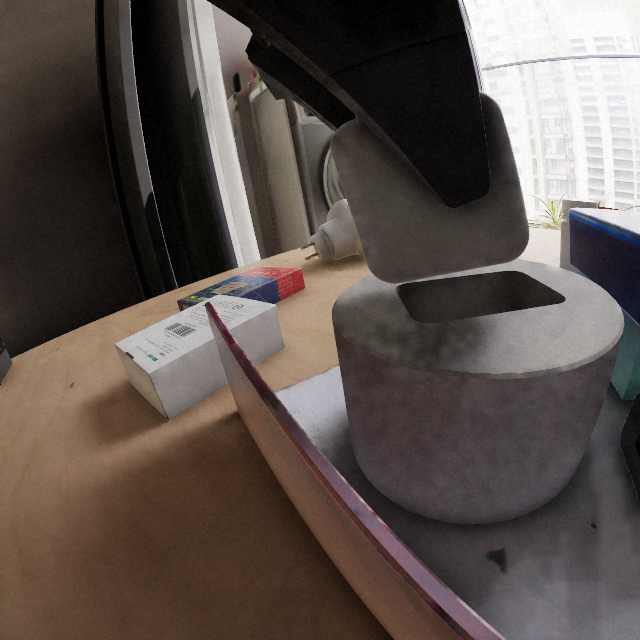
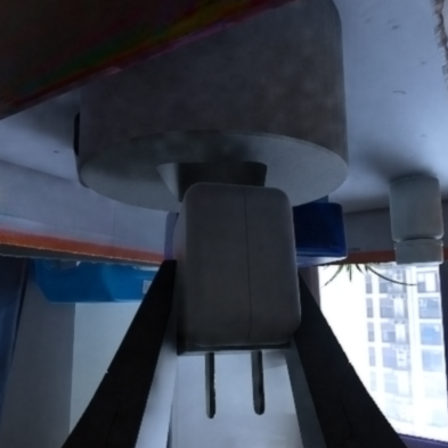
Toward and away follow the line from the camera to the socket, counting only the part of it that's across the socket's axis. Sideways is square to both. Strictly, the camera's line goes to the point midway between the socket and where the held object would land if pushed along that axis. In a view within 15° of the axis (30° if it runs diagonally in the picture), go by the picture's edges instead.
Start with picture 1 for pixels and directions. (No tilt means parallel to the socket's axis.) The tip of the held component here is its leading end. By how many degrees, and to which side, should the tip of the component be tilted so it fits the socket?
9° to the left

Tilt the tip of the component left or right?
Left

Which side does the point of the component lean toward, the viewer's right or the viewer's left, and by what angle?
The viewer's right, 9°

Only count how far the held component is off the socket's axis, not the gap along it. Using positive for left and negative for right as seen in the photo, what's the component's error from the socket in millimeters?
+7.7 mm

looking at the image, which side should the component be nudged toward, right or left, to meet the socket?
right
